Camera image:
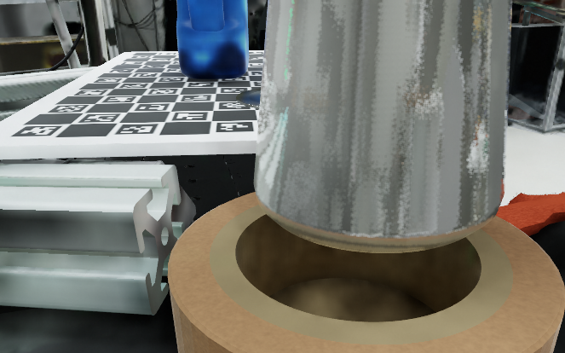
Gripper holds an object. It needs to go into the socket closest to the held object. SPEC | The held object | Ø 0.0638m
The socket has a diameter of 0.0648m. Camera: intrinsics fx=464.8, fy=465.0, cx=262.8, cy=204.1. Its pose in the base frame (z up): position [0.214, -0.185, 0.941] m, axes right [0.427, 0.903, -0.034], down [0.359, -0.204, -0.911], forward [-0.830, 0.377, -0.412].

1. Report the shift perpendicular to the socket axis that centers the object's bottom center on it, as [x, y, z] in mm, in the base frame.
[2.3, -7.0, 0.0]
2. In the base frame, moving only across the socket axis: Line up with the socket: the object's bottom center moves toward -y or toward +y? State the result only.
-y
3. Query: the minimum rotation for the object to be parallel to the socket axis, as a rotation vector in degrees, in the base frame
[-2, 0, 0]
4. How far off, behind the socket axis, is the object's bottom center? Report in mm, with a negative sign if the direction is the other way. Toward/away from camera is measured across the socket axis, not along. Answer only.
6
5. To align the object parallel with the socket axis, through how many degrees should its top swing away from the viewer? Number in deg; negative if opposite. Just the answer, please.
1
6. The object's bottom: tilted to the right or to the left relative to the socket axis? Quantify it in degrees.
Right, 1°
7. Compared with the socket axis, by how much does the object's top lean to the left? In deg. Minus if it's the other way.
1
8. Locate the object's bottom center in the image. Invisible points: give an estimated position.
(370, 201)
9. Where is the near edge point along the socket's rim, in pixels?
(345, 320)
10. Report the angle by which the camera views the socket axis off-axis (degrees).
61°
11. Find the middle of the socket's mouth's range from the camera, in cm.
13.0 cm
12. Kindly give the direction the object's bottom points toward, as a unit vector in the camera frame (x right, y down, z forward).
[0.06, 0.90, 0.43]
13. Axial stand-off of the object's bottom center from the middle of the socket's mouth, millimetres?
11 mm
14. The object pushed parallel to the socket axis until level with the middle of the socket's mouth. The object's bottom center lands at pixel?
(368, 236)
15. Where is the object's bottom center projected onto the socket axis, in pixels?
(354, 209)
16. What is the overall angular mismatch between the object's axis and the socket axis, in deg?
2°
